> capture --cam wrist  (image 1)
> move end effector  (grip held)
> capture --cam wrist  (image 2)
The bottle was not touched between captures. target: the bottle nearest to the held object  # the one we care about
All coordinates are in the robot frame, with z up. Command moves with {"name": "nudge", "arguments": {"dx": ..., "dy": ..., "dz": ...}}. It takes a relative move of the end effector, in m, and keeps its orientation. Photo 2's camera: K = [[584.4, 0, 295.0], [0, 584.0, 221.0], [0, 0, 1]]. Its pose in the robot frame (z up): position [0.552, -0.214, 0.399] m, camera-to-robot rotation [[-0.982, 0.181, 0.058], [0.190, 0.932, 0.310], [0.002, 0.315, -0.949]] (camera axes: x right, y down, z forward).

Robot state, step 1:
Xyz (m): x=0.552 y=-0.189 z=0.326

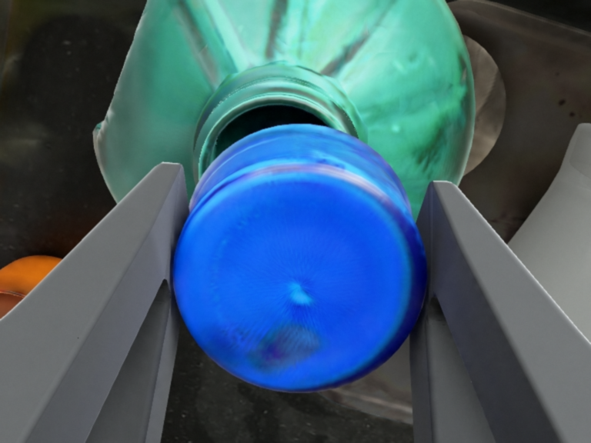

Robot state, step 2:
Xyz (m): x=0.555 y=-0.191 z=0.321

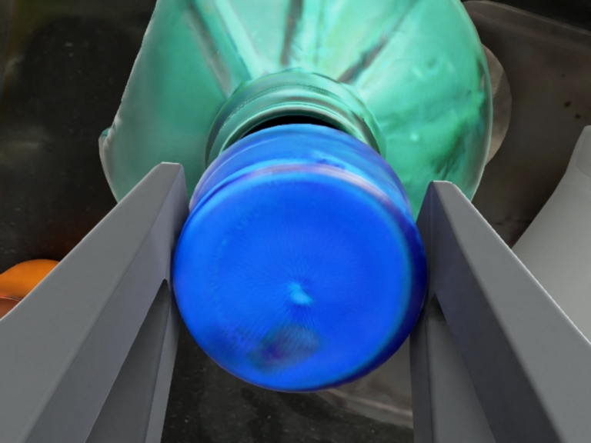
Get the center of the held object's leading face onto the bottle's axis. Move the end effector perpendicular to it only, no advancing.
{"name": "nudge", "arguments": {"dx": 0.000, "dy": -0.006, "dz": 0.000}}
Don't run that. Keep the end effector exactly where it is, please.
{"name": "nudge", "arguments": {"dx": 0.000, "dy": 0.000, "dz": 0.000}}
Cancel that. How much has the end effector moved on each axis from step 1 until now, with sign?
x=0.003 y=-0.002 z=-0.005
